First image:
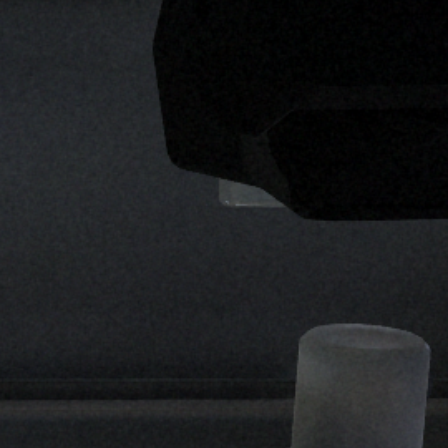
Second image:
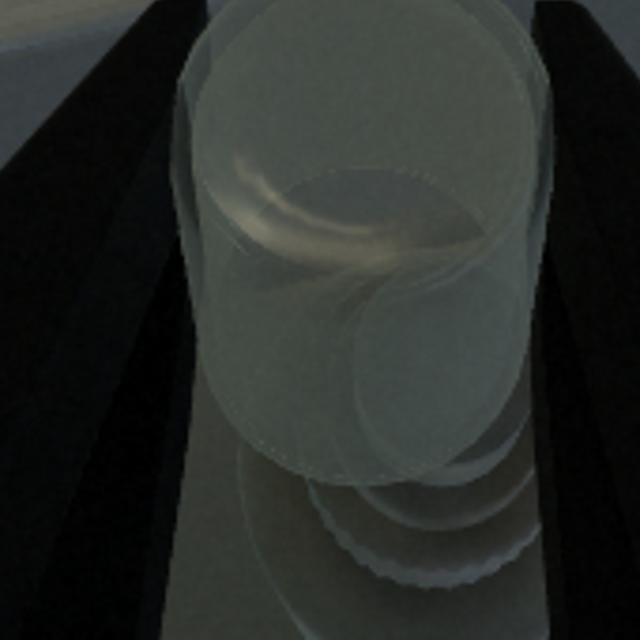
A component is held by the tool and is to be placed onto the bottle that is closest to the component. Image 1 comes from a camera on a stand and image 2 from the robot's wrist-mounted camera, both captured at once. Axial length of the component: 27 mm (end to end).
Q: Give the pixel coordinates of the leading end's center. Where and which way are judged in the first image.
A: (324, 205)

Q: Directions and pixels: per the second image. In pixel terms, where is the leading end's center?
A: (363, 311)

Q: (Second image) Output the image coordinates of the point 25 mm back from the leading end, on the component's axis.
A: (364, 124)

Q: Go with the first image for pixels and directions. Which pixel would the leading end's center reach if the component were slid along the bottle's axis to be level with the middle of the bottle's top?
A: (313, 338)

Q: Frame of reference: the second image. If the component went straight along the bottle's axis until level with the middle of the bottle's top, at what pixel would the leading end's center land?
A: (364, 352)

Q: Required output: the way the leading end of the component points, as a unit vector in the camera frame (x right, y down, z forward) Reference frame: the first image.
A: [0.01, 1.00, 0.08]

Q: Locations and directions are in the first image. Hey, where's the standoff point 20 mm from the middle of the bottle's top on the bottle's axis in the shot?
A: (381, 147)

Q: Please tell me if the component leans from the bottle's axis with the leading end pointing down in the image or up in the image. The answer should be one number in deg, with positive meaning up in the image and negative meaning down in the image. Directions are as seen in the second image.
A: -11

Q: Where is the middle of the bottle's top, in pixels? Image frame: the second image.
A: (447, 356)

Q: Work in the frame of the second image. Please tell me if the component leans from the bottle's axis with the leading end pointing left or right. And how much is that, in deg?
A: 0°

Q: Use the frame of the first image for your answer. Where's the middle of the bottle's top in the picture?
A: (365, 336)

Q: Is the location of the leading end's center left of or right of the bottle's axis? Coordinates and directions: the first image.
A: Left
